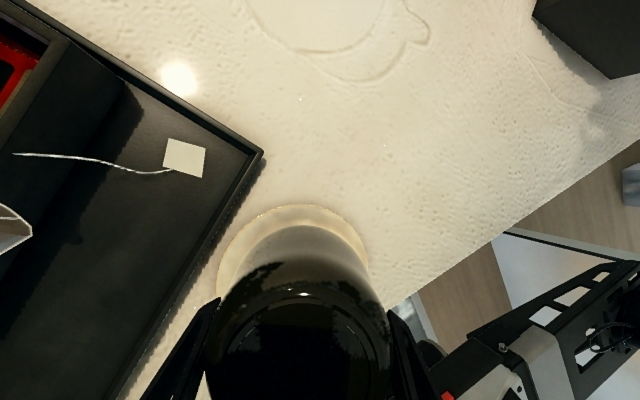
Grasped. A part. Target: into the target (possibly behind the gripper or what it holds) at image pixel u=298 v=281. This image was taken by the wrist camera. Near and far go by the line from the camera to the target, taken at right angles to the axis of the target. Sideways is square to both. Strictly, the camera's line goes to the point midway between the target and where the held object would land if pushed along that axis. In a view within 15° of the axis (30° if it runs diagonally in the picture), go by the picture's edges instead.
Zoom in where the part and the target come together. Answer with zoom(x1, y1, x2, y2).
zoom(160, 110, 450, 400)
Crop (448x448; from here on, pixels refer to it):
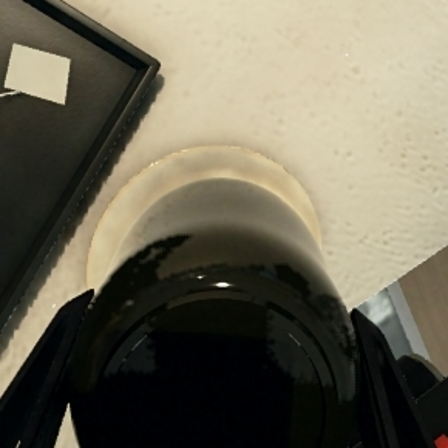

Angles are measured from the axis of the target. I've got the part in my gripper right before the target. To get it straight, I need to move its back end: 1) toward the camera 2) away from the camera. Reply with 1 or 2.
2

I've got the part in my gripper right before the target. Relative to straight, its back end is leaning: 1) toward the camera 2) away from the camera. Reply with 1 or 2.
1

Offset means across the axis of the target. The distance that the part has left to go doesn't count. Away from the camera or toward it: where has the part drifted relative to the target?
Toward it

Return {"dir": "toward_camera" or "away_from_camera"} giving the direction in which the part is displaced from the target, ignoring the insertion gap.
{"dir": "toward_camera"}

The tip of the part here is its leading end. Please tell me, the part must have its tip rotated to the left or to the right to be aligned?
To the left.

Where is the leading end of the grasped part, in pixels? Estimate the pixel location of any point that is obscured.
[219, 274]

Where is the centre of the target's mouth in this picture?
[213, 264]

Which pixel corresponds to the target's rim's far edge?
[260, 349]

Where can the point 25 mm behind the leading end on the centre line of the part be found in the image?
[219, 297]

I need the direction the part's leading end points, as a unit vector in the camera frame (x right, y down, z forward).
[-0.06, -0.03, 1.00]

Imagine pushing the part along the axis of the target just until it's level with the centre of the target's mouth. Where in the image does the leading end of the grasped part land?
[213, 262]
